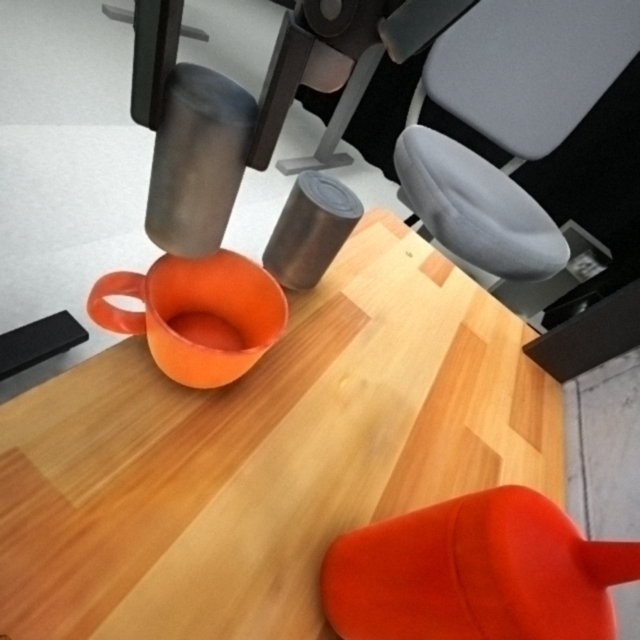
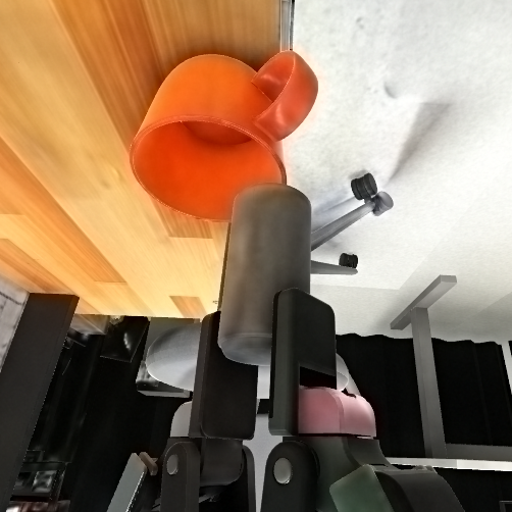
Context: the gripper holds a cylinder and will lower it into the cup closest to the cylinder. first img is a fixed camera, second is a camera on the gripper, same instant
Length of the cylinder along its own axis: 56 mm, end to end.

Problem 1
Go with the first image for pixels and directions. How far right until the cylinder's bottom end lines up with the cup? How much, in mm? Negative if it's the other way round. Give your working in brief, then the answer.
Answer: Leading end at (184, 234), cup at (223, 294)
Gap along the axis ≈ 12.3 mm
Pushed straight in, it lands at (179, 257)
Its miss has a component of 52.7 px left
Scale that way ≈ 2.58 px/mm
Offset = 52.7 / 2.58 = 20.4 mm
So: 20.4

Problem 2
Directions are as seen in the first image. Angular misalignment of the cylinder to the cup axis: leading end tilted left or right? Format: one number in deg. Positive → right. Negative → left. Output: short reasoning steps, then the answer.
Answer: Leading end at (184, 234)
50 mm back along its center line: (214, 104)
If it were straight, that would be at (213, 103)
The difference has a component of 0.1 px right
At about 3.82 px/mm, that's 0.1 / 3.82 = 0.0 mm
Its rear end leans asin(0.0 / 50) = 0° that way
So: 0

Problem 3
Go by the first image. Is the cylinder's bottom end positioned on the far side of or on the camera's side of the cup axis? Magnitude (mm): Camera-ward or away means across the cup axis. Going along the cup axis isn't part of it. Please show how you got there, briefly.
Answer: The first image: leading end at (184, 234), cup at (223, 294)
The second image: leading end at (272, 207), cup at (210, 179)
Let g be the gap along the axis, d the offset away from the first image's camera, and s the offset to the right in the first image
s ≈ -20.5 mm
In the first image it looks 16.7 mm out along the axis: 0.69 g + 0.72 d + 0.07 s = 16.7
In the second image it looks 23.3 mm across the axis (right is positive): 0.78 d - 0.62 s = 23.3
Solving: g = 12.1 mm, d = 13.6 mm
So: far side, 13.6 mm
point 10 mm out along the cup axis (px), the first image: (229, 277)
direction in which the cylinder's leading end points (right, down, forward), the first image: [-0.44, 0.60, 0.67]
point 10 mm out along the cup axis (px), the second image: (206, 201)
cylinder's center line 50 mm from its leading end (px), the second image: (263, 341)
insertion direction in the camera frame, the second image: [0.04, -0.91, 0.42]
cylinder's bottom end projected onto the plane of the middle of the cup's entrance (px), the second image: (274, 180)
